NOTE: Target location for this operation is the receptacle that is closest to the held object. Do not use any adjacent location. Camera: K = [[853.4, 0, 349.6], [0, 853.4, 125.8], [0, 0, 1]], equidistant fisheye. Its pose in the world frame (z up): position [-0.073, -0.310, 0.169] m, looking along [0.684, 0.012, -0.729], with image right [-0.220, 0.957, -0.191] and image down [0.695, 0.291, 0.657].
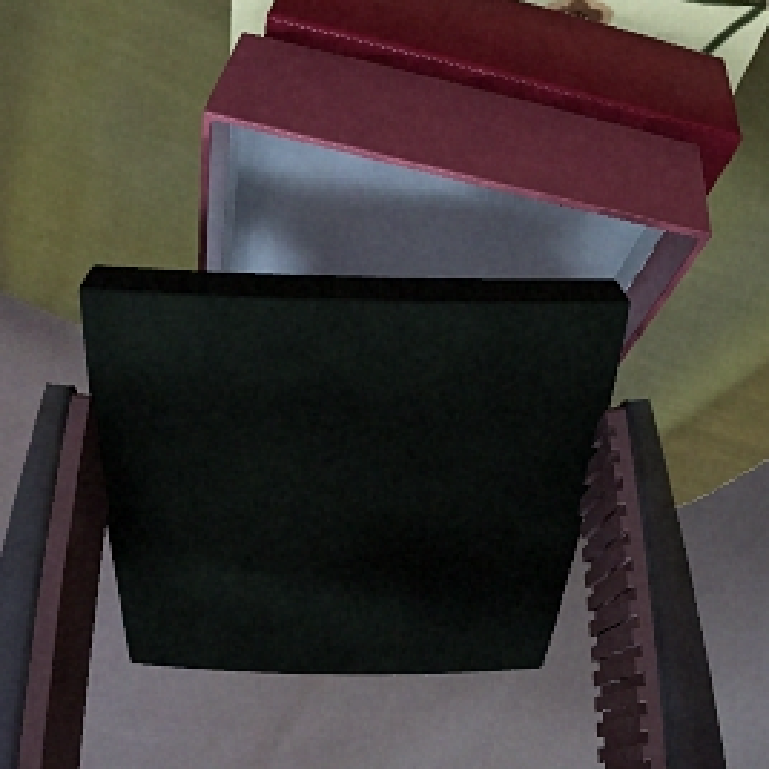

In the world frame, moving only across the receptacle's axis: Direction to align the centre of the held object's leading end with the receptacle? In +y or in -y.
+y
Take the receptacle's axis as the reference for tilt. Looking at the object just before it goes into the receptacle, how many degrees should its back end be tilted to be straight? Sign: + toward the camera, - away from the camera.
-28°
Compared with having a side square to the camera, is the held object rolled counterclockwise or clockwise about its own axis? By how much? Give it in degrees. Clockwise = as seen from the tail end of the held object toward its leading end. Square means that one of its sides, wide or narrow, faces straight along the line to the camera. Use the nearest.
4° clockwise
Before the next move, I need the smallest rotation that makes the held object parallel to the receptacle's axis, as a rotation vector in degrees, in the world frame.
[5, 29, 0]
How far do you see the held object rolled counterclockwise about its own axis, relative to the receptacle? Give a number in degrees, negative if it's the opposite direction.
9
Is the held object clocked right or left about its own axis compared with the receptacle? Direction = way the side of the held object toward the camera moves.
left
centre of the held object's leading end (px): (346, 492)
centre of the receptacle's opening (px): (408, 328)
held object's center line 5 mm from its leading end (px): (346, 512)
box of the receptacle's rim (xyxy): [201, 117, 702, 460]
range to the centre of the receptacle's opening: 16.0 cm
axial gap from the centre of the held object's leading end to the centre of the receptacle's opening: 34.7 mm
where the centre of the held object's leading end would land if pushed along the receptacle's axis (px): (382, 324)
